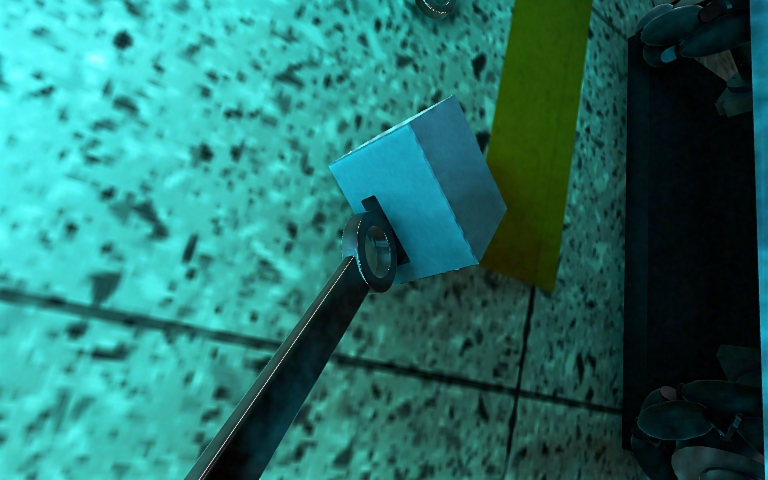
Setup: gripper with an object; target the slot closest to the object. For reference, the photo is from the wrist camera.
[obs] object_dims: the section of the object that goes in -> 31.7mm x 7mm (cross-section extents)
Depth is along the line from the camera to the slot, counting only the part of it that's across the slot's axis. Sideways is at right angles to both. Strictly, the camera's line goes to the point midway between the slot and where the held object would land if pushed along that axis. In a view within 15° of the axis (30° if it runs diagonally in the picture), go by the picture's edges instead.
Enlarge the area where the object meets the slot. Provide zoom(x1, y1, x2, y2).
zoom(170, 150, 490, 470)
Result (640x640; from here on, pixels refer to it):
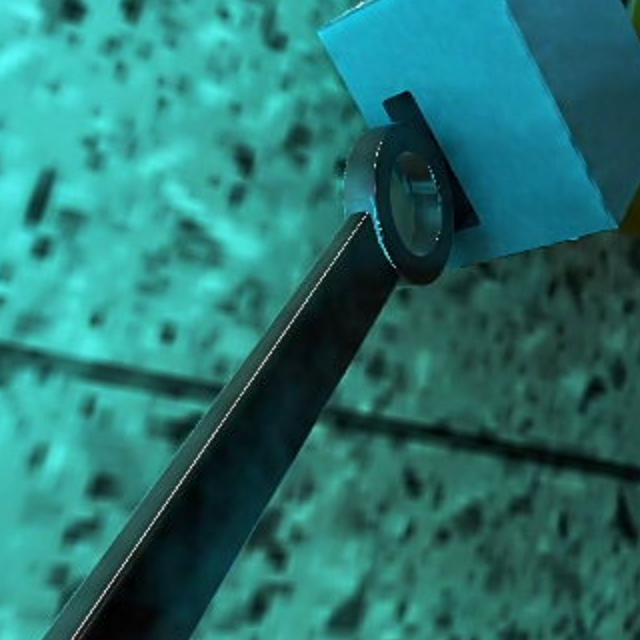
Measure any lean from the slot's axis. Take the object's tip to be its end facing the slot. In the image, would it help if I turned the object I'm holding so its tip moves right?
Yes
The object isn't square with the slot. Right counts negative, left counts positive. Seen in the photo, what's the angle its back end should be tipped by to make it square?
6.7°
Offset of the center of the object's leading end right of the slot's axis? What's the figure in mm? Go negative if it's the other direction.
-0.3
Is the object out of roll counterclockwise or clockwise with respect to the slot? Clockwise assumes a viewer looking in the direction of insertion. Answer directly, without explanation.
clockwise
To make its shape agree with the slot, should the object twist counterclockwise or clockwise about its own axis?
counterclockwise
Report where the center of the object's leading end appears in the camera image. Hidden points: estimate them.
(429, 163)
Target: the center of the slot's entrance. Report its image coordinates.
(431, 163)
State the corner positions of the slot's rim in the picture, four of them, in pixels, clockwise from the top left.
(380, 101), (409, 89), (482, 224), (453, 232)
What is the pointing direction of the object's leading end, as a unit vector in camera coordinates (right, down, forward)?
[0.33, -0.52, 0.79]
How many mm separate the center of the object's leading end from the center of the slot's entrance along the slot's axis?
1.0 mm
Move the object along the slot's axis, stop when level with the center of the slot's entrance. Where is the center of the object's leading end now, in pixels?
(431, 161)
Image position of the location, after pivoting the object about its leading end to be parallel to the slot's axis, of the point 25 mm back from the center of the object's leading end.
(371, 223)
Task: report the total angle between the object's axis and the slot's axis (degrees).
6.8
